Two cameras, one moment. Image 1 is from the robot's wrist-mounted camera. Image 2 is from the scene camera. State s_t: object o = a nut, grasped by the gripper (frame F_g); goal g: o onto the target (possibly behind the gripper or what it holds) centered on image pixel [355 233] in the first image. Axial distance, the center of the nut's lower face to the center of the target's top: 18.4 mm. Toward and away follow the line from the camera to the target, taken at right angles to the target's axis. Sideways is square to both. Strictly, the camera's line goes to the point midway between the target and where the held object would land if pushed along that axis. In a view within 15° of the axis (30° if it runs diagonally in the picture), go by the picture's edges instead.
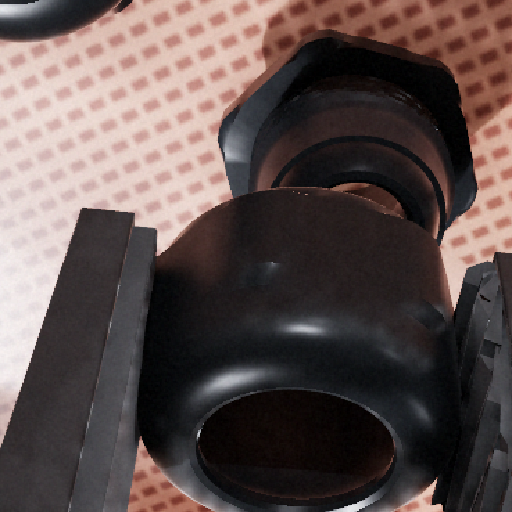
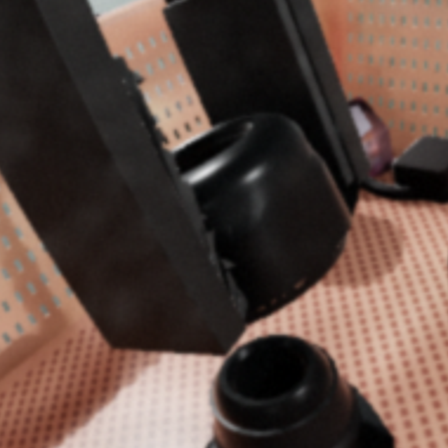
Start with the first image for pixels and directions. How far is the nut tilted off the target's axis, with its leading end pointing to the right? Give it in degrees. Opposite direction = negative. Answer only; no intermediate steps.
3.1
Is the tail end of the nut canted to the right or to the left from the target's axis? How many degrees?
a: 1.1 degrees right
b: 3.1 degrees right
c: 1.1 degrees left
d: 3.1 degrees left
d
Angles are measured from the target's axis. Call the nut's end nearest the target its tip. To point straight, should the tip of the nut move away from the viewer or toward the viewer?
away
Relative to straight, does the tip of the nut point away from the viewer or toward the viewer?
toward
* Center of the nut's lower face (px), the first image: (302, 294)
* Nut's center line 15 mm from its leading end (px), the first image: (298, 381)
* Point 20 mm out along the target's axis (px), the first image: (363, 300)
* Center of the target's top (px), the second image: (266, 368)
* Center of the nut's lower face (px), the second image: (259, 271)
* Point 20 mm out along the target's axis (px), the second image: (240, 291)
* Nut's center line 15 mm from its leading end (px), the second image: (222, 206)
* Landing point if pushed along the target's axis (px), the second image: (281, 341)
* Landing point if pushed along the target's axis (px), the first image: (301, 233)
